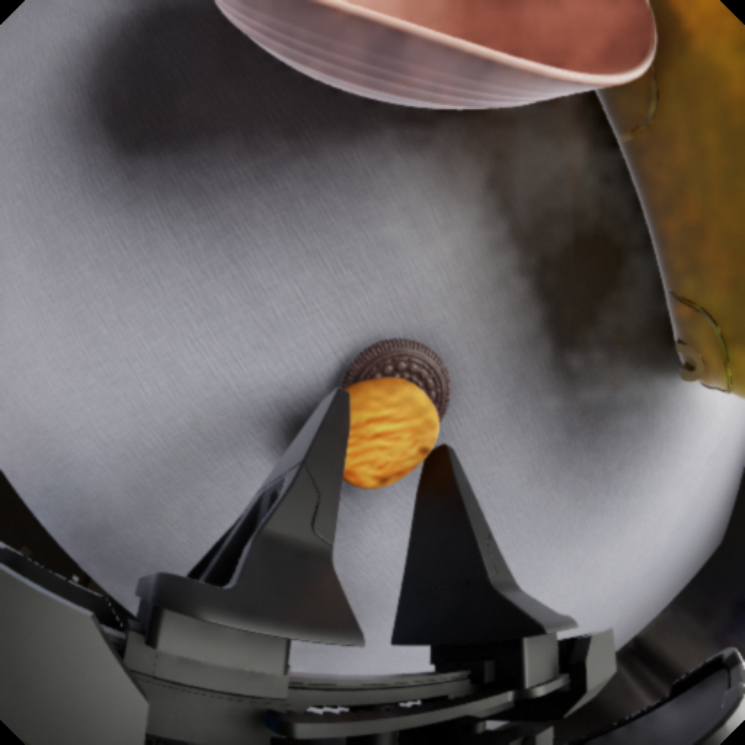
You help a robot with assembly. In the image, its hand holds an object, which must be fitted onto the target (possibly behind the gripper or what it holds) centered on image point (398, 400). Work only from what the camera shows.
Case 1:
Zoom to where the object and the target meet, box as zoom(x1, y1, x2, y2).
zoom(250, 280, 500, 530)
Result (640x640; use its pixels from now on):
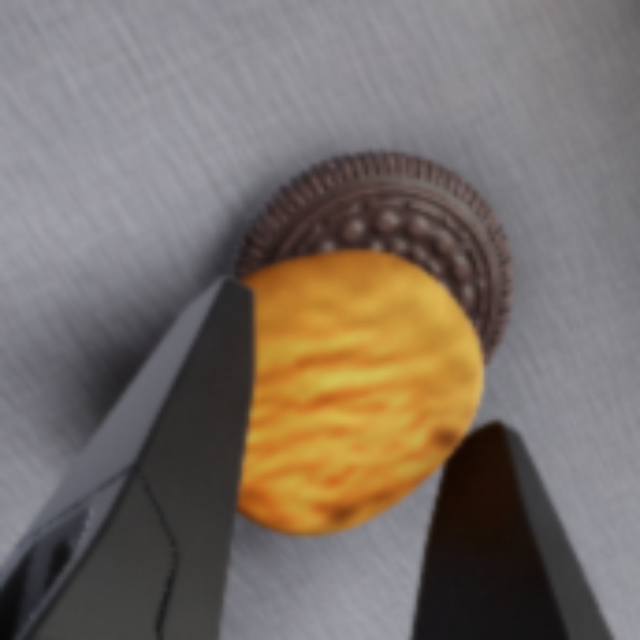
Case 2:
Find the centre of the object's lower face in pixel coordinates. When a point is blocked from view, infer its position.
(323, 390)
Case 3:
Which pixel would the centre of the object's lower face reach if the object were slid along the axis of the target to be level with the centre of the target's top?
(315, 376)
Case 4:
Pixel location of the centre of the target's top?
(378, 309)
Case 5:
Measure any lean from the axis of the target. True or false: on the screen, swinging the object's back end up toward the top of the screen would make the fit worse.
False
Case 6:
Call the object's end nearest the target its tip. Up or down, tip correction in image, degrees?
Down 7°
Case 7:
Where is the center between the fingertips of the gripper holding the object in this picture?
(347, 370)
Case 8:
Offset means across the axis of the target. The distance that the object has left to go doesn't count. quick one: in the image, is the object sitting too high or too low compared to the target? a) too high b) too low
b
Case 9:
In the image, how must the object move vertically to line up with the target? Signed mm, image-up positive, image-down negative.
+9.6 mm
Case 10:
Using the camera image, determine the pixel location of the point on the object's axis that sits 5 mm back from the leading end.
(333, 409)
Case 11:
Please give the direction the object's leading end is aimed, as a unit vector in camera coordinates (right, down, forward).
[-0.26, -0.36, 0.90]
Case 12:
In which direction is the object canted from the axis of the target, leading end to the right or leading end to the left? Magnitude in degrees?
3° left
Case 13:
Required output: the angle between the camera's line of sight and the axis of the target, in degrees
25
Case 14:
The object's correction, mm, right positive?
9.1 mm
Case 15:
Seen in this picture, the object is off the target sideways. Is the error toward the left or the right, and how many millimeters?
Toward the left, 9.1 mm
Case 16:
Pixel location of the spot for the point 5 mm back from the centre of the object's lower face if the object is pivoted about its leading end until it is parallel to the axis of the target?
(331, 405)
